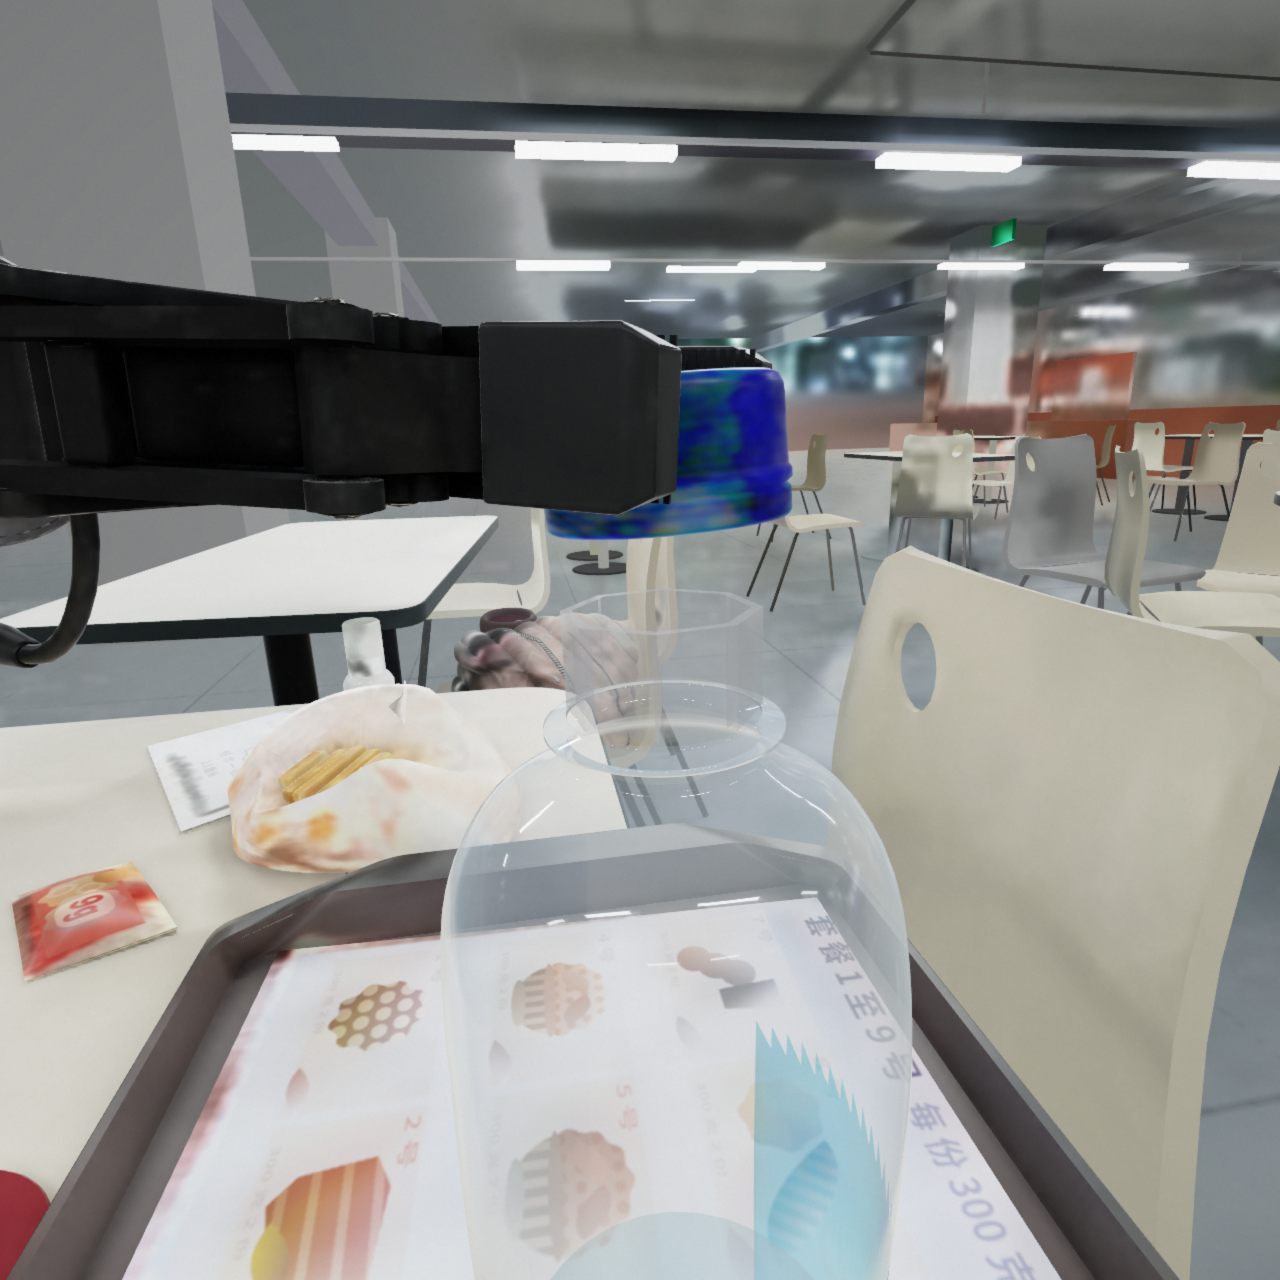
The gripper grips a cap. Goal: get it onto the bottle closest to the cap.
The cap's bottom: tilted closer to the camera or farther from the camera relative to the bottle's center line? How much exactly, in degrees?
0°
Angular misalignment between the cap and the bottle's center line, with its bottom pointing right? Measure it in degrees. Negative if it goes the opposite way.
3
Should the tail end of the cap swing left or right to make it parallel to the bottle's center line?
Right
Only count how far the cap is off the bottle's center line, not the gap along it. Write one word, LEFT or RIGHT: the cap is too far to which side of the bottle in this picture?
RIGHT
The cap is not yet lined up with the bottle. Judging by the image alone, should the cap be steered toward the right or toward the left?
Toward the left
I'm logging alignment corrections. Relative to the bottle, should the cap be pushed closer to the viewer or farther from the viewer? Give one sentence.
It should be pushed closer to the viewer.
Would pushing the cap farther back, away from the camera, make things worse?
Yes
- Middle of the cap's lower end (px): [668, 521]
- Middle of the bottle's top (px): [661, 608]
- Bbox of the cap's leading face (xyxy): [547, 505, 792, 540]
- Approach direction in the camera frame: [0.04, 0.96, 0.27]
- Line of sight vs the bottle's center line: 77°
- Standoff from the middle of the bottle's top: 11.0 mm
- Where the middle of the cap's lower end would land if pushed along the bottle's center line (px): [670, 604]
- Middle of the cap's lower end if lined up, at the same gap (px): [658, 523]
